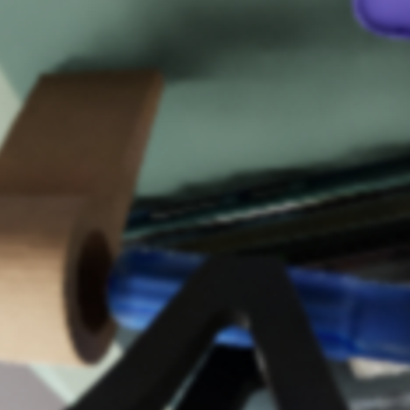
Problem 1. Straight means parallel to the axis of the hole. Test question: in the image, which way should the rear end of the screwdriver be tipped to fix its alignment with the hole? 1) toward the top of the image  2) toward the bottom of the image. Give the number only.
1
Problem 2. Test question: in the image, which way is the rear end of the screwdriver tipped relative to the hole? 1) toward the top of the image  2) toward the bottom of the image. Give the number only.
2
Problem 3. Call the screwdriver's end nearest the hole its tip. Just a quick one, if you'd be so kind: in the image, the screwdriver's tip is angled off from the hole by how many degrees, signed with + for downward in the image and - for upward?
-6°
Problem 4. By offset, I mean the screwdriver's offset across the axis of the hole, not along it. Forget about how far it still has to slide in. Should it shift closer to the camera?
Yes
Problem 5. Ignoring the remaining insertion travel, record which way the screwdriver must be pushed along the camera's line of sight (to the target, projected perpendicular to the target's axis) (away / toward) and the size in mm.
Toward, 4.7 mm
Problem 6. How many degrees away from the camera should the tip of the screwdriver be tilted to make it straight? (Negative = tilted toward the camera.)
-5°
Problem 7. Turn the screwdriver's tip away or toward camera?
toward
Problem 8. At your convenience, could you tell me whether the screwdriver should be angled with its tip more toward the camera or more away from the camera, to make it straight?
Toward
